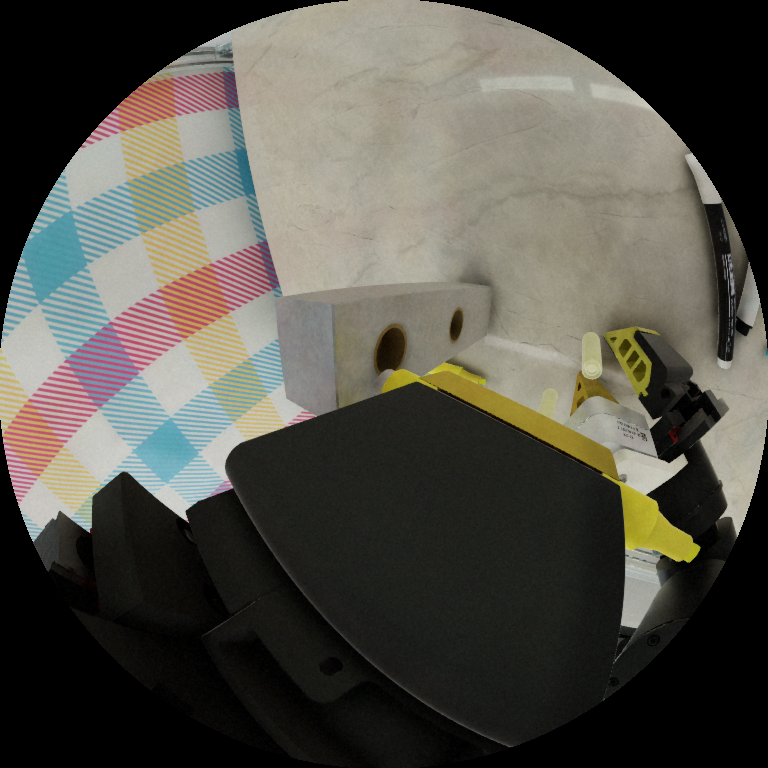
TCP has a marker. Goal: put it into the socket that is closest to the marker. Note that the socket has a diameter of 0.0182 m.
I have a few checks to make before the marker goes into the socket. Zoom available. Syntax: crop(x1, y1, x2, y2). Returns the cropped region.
crop(280, 280, 470, 470)
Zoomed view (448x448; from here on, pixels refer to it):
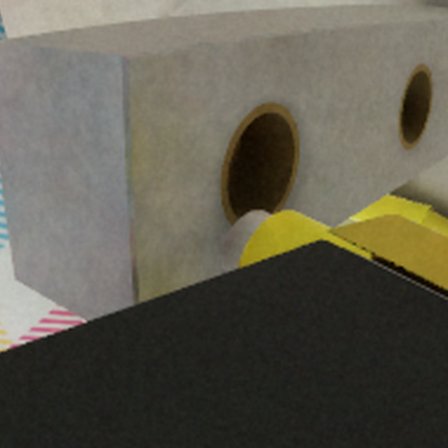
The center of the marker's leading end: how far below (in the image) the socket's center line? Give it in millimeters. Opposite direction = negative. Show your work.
Leading end at (246, 243), socket at (263, 168)
Gap along the axis ≈ 2.1 mm
Pushed straight in, it lands at (235, 239)
Its miss has a component of 75.6 px down in the image
Scale that way ≈ 6.35 px/mm
Offset = 75.6 / 6.35 = 11.9 mm
So: 11.9
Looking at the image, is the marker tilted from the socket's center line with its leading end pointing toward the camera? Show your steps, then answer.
Leading end at (246, 243)
10 mm back along its center line: (294, 269)
If it were straight, that would be at (300, 262)
The difference has a component of 2.8 px toward the camera
At about 3.17 px/mm, that's 2.8 / 3.17 = 0.9 mm
Its rear end leans asin(0.9 / 10) = 5° that way, so its leading end points away from the camera
So: no
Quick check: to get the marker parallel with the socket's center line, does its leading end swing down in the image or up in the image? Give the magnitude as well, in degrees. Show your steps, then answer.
Leading end at (246, 243)
10 mm back along its center line: (294, 269)
If it were straight, that would be at (300, 262)
The difference has a component of 8.6 px down in the image
At about 6.82 px/mm, that's 8.6 / 6.82 = 1.3 mm
Its rear end leans asin(1.3 / 10) = 7° that way, so its leading end points up in the image
So: down, 7 degrees
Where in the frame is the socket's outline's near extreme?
(231, 155)
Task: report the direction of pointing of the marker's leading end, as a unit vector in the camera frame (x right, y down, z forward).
[-0.70, -0.39, 0.60]
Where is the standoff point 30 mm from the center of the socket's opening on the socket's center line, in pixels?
(440, 218)
